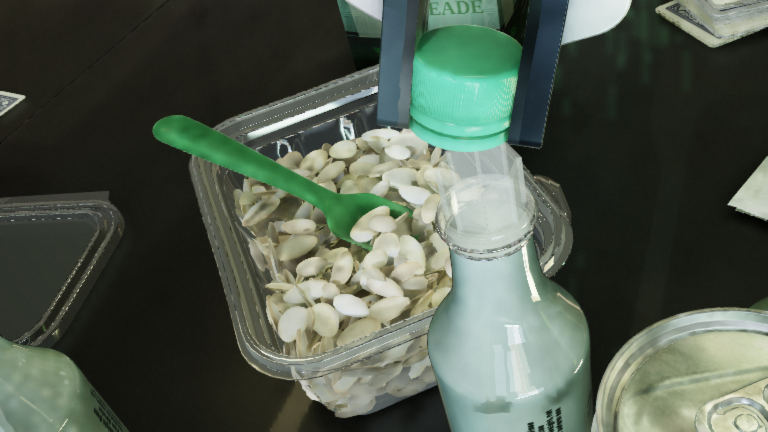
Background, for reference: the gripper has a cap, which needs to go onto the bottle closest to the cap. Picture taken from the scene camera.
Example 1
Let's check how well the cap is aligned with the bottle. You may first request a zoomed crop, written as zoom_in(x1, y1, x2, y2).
zoom_in(300, 0, 560, 260)
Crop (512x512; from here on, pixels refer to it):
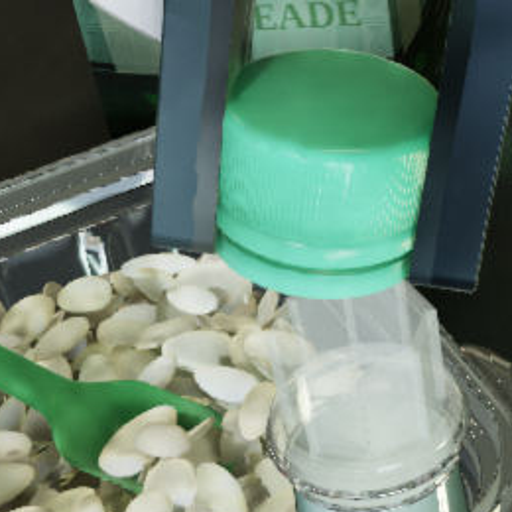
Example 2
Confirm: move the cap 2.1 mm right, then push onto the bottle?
Not yet. Swing the cap's top 13.6° left, pivoting on its bottom. Then make that move, and push it straight on.
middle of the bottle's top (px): (350, 324)
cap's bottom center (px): (317, 237)
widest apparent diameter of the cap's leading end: 215 px
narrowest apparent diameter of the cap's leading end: 118 px
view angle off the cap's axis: 56.8°
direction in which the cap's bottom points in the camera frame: [-0.02, 0.76, 0.65]
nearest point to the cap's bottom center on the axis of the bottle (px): (334, 231)
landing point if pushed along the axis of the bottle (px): (333, 329)
